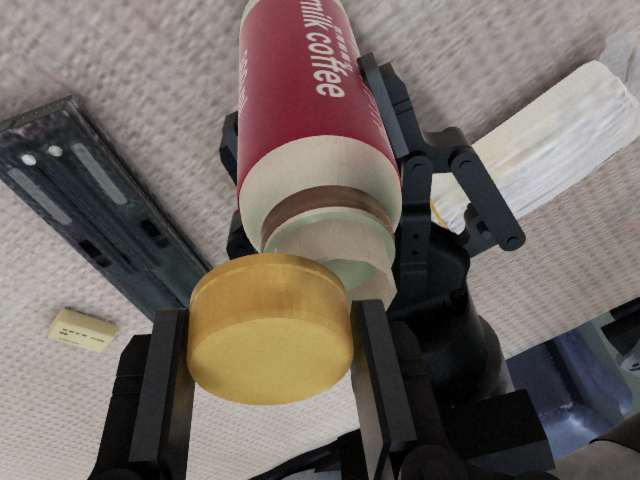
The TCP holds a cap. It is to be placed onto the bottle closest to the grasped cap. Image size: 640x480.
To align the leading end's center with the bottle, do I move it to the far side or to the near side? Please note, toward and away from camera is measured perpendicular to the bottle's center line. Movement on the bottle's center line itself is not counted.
Far side

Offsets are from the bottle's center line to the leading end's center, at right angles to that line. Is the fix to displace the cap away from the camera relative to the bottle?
Yes

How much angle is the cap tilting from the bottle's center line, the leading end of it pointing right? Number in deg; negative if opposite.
0

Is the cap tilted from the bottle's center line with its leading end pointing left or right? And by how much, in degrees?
0°

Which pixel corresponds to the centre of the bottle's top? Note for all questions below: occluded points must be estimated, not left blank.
(335, 297)

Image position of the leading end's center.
(269, 305)

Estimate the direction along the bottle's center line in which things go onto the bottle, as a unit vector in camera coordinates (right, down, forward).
[-0.10, -0.71, 0.70]

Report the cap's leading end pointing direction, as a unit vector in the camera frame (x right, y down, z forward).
[-0.09, -0.71, 0.70]

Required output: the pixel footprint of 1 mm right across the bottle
3.7

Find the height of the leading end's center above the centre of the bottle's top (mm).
4.4

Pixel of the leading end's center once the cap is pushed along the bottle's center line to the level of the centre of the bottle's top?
(269, 292)
